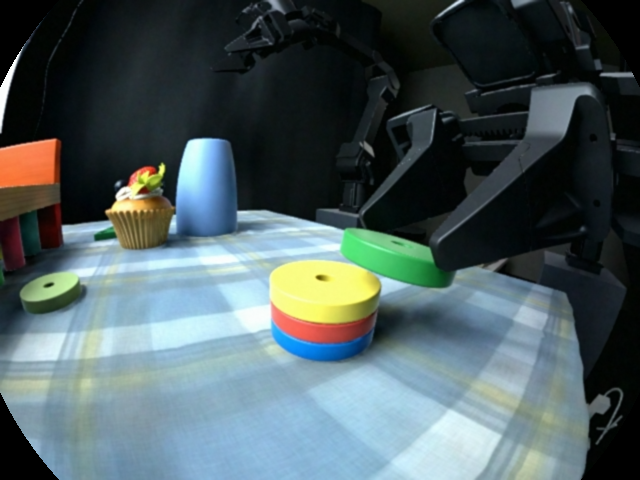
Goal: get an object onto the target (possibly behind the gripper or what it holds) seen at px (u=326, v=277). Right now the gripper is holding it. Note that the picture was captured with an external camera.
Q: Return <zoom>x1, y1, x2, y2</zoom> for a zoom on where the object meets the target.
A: <zoom>190, 70, 570, 450</zoom>
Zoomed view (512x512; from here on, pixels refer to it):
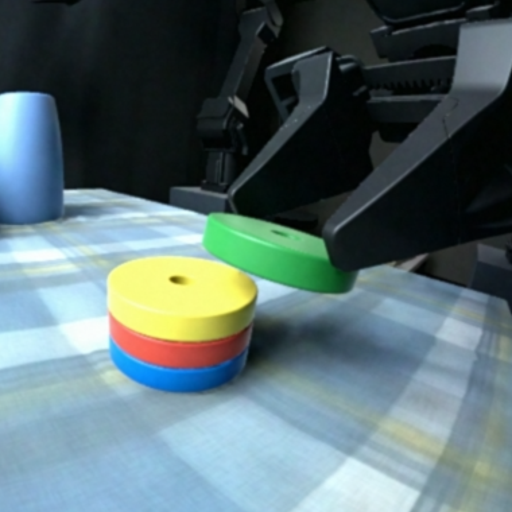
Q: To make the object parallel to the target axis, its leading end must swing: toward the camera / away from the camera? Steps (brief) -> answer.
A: Leading end at (278, 262)
10 mm back along its center line: (288, 227)
If it were straight, that would be at (283, 226)
The difference has a component of 0.6 px away from the camera
At about 0.91 px/mm, that's 0.6 / 0.91 = 0.7 mm
Its back end leans asin(0.7 / 10) = 4° that way, so its leading end points toward the camera
So: Away
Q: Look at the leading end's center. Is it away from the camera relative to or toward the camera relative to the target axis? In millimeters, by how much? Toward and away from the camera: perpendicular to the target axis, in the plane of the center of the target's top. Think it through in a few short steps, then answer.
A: Leading end at (278, 262), target at (183, 279)
Gap along the axis ≈ 8.8 mm
Pushed straight on, it lands at (273, 292)
Its miss has a component of 2.8 px toward the camera
Scale that way ≈ 1.33 px/mm
Offset = 2.8 / 1.33 = 2.1 mm
So: Toward, 2.1 mm
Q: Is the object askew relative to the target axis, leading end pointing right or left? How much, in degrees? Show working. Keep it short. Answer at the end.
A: Leading end at (278, 262)
10 mm back along its center line: (288, 227)
If it were straight, that would be at (283, 226)
The difference has a component of 5.9 px right
At about 3.7 px/mm, that's 5.9 / 3.7 = 1.6 mm
Its back end leans asin(1.6 / 10) = 9° that way, so its leading end points left
So: Left, 9 deg
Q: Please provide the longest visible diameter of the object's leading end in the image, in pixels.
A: 158 px
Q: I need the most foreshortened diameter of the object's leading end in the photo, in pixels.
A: 33 px
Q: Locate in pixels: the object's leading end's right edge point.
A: (348, 282)
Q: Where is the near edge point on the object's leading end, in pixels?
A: (290, 288)
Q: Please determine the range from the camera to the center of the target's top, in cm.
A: 9.5 cm
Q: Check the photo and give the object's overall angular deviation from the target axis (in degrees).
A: 10 deg
